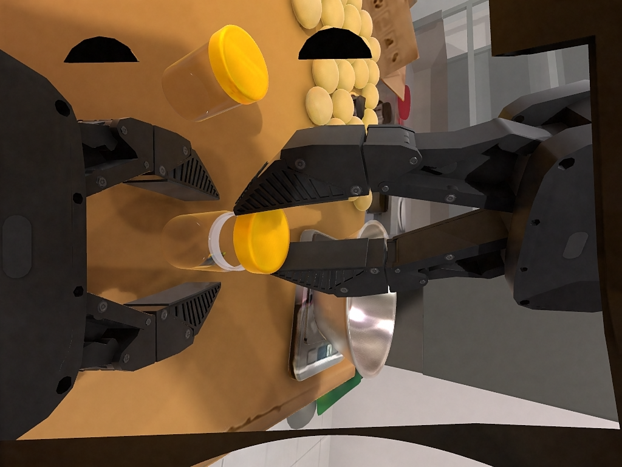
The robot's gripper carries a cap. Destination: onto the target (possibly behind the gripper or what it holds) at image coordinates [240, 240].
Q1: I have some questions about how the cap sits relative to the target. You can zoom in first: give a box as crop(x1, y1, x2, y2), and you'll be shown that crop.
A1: crop(190, 170, 310, 290)
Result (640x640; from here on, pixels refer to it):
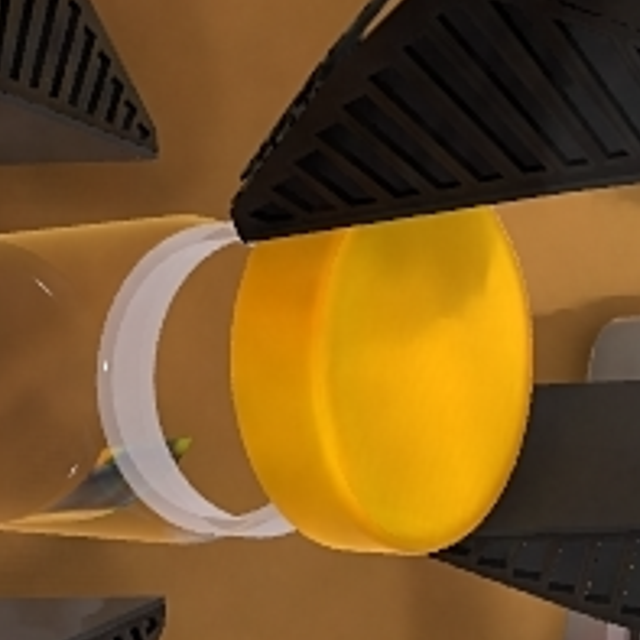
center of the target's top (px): (271, 377)
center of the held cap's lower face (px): (356, 357)
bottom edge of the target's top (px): (273, 537)
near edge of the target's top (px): (137, 381)
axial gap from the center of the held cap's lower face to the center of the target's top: 14 mm
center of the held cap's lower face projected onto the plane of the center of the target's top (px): (272, 359)
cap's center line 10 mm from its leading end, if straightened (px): (421, 355)
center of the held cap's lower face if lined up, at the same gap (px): (355, 376)
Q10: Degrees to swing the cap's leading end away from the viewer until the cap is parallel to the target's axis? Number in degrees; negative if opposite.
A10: 6.3
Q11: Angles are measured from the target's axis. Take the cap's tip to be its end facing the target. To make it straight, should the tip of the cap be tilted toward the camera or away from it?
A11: The tip should be tilted 6.3° away from the camera.
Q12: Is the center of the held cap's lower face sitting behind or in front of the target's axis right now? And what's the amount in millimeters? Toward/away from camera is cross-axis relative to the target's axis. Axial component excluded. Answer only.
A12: 0 mm
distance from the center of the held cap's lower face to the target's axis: 2 mm
